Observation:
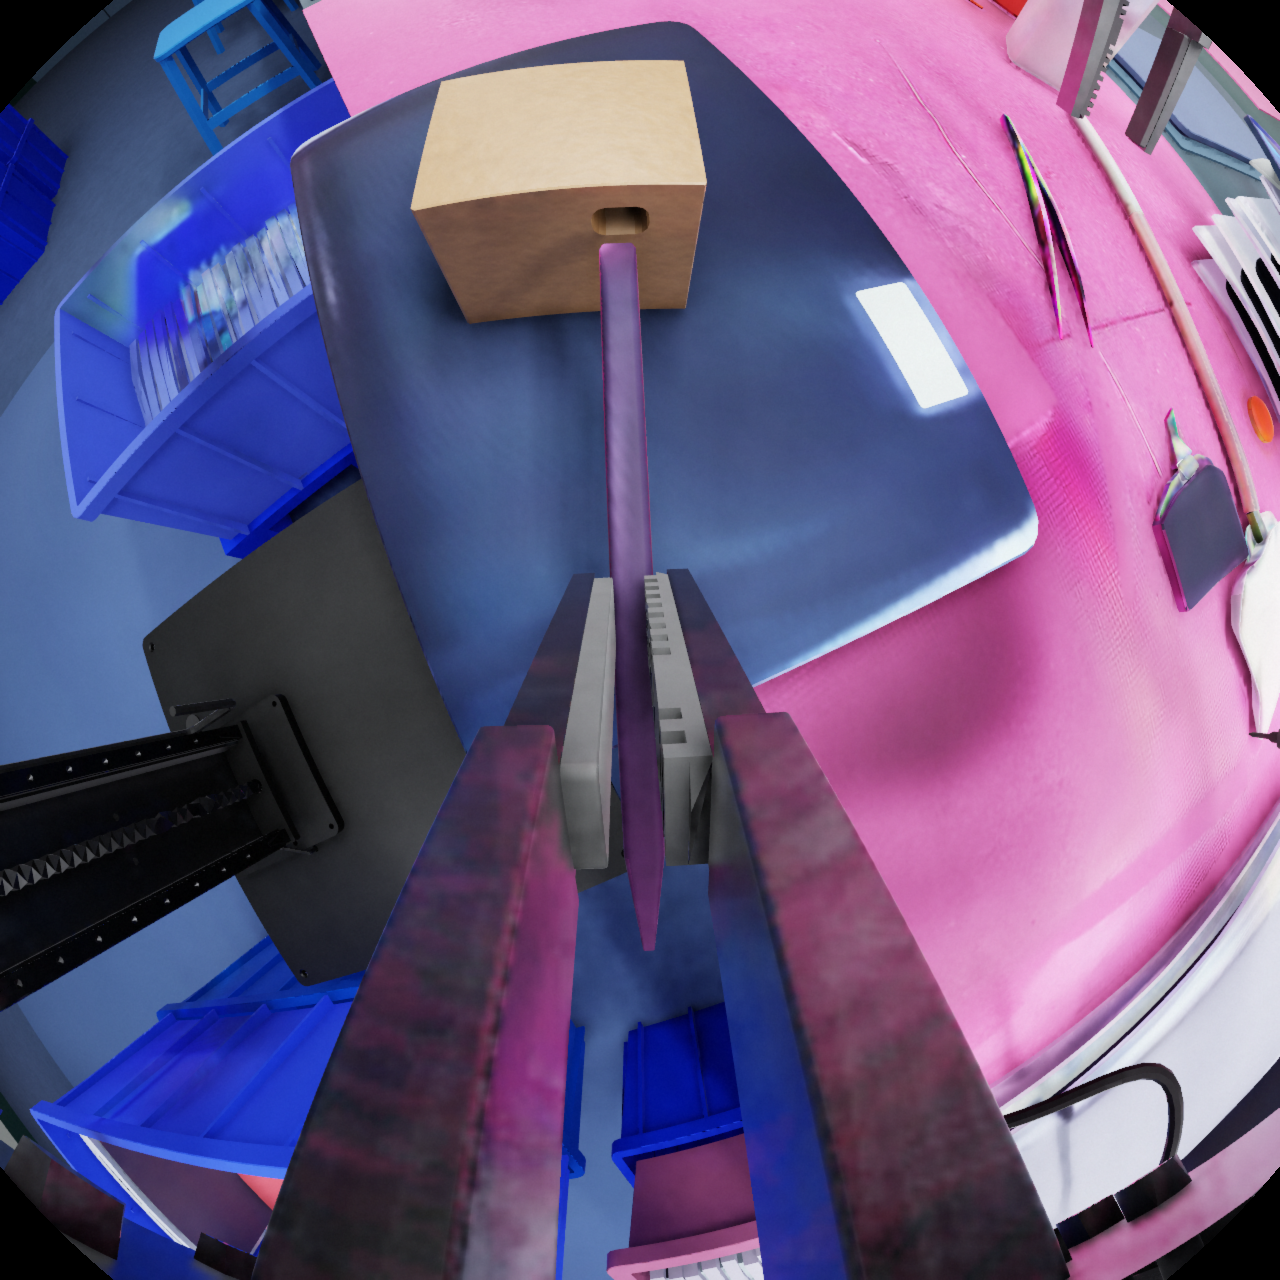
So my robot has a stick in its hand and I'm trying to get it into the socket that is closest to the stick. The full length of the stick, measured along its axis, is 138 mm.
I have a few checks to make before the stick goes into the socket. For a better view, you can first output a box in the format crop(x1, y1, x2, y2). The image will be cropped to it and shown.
crop(490, 120, 740, 370)
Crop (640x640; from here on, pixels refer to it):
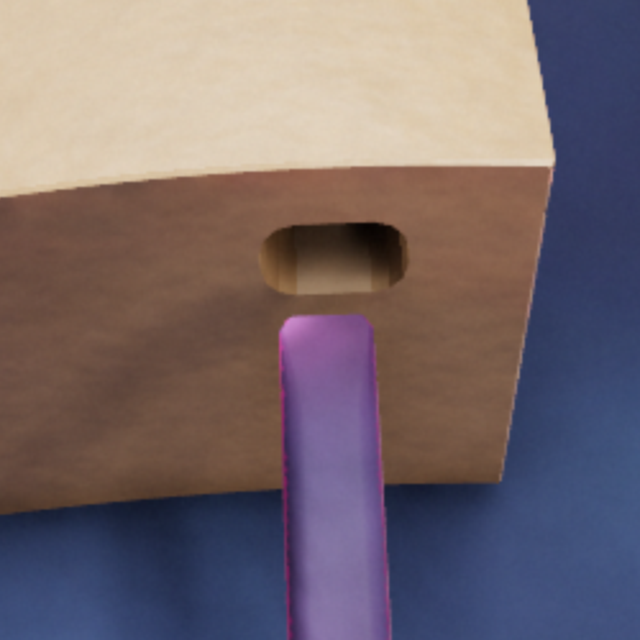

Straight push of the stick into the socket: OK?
Not yet. Move the stick 2 mm away from the camera. Then push it straight in.

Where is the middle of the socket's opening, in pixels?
(334, 259)

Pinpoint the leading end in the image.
(326, 318)

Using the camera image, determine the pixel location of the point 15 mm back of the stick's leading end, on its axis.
(332, 468)

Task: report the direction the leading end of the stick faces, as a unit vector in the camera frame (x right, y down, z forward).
[-0.05, -1.00, -0.02]

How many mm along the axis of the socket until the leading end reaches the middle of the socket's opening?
8 mm

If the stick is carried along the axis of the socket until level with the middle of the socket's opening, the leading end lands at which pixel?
(322, 246)
